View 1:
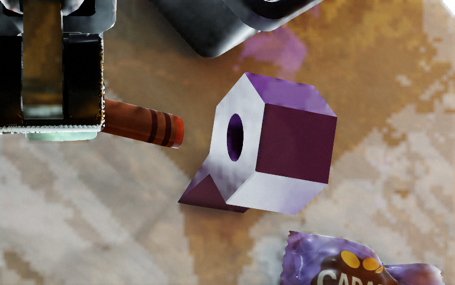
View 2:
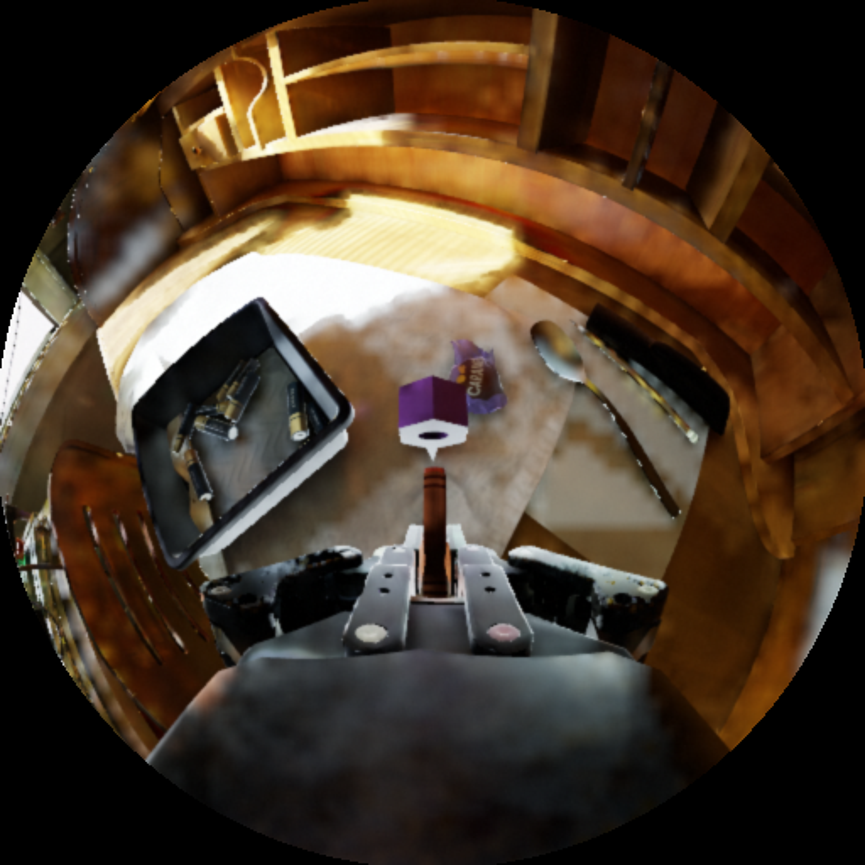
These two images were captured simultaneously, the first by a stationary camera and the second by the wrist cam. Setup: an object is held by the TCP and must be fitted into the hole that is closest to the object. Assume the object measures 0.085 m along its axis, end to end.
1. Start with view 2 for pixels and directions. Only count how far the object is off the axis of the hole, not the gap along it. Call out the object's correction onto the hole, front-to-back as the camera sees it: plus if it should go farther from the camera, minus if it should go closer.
-2.7 mm

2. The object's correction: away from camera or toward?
Toward the camera.

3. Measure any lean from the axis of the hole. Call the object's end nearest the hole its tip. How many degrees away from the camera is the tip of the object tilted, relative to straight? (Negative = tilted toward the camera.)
4°

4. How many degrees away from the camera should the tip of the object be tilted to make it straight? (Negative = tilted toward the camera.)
-4°
